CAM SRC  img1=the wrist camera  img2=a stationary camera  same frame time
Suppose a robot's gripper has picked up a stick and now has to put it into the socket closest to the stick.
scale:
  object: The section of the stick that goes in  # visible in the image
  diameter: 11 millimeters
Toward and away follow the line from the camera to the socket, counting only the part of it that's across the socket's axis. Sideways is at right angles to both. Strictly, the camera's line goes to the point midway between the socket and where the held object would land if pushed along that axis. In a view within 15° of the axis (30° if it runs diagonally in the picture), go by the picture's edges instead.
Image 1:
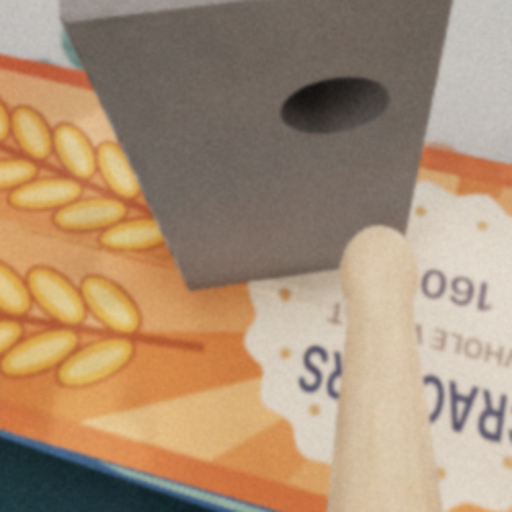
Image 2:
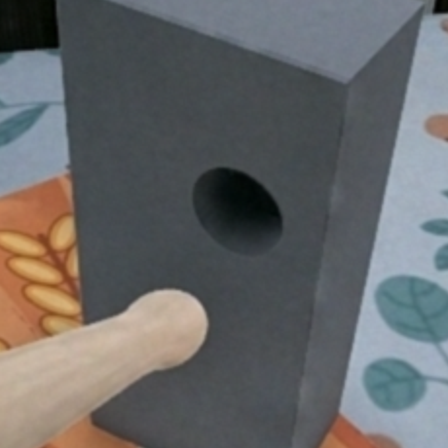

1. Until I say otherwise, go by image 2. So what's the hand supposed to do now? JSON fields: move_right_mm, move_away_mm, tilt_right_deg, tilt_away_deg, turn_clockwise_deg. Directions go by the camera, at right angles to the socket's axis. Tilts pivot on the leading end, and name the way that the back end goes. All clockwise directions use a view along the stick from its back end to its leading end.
{"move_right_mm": -5.7, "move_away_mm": -3.2, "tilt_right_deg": 16, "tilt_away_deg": 9, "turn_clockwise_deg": 0}

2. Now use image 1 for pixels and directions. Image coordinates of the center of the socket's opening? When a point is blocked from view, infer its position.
(335, 106)

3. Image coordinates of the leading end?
(378, 232)

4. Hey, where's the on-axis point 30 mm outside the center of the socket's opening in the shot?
(370, 301)

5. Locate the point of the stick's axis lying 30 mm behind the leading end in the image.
(383, 434)

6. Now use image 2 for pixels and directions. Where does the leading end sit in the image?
(195, 313)

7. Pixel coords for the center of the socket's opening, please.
(236, 213)

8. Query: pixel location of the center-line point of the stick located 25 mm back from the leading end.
(72, 373)

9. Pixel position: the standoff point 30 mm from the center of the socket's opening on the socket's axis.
(131, 324)

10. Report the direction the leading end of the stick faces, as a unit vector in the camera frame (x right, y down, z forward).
[0.50, -0.30, 0.81]

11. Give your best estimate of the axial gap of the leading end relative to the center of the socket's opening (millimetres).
18.5 mm

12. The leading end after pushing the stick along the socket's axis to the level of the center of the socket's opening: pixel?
(253, 247)

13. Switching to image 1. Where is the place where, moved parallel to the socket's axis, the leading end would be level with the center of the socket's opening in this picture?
(357, 121)

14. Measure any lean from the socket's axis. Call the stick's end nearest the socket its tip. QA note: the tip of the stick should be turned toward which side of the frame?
Left

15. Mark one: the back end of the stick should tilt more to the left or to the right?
right
